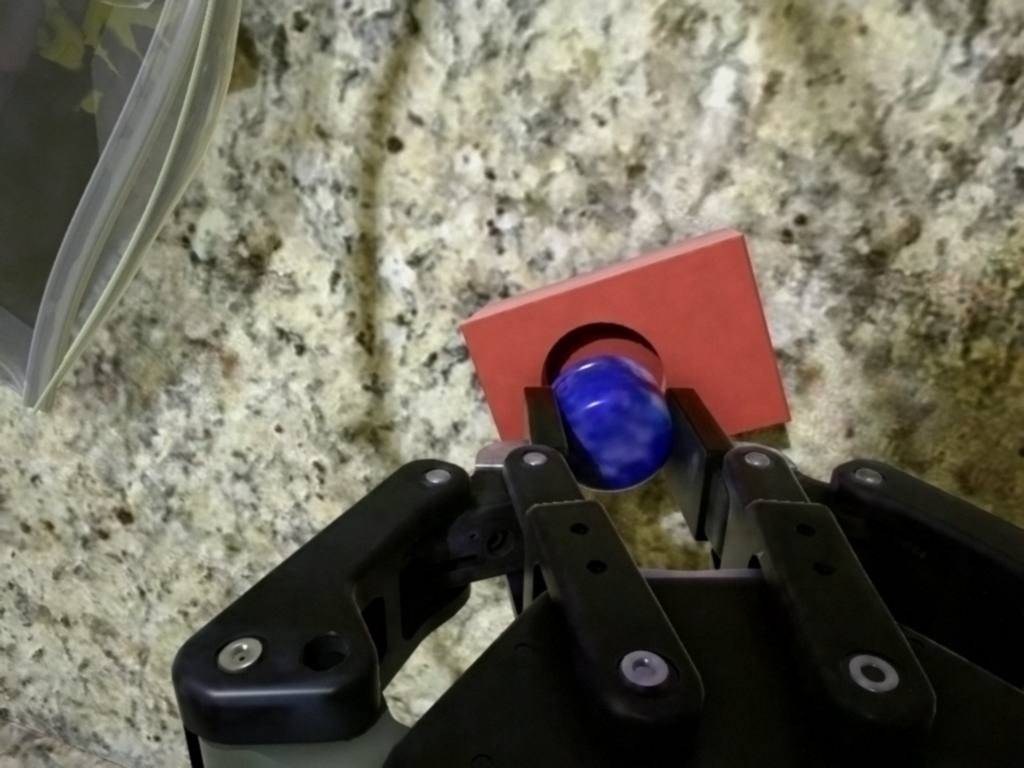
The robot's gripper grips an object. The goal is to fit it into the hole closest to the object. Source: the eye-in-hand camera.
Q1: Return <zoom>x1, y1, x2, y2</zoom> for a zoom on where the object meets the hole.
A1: <zoom>460, 240, 740, 520</zoom>
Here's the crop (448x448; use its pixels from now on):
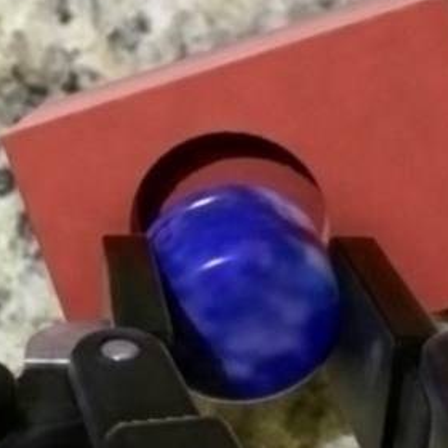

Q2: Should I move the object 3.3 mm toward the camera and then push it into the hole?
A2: Not yet. Tilt the object's rear end 12° left and 14° toward the camera, pivoting on its leading end. Then make that move, and push it straight in.

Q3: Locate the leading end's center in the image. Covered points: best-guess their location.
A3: (229, 265)

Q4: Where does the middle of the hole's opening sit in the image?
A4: (227, 229)

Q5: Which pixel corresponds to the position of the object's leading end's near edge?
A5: (246, 183)

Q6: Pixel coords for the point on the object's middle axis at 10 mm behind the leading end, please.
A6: (237, 300)

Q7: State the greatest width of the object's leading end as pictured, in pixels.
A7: 187 px

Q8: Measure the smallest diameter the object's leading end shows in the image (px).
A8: 154 px

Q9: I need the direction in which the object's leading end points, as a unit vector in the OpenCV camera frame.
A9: [-0.02, -0.51, 0.86]

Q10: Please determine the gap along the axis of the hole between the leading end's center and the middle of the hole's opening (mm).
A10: 9.9 mm

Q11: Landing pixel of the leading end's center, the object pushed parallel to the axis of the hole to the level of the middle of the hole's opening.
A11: (231, 248)
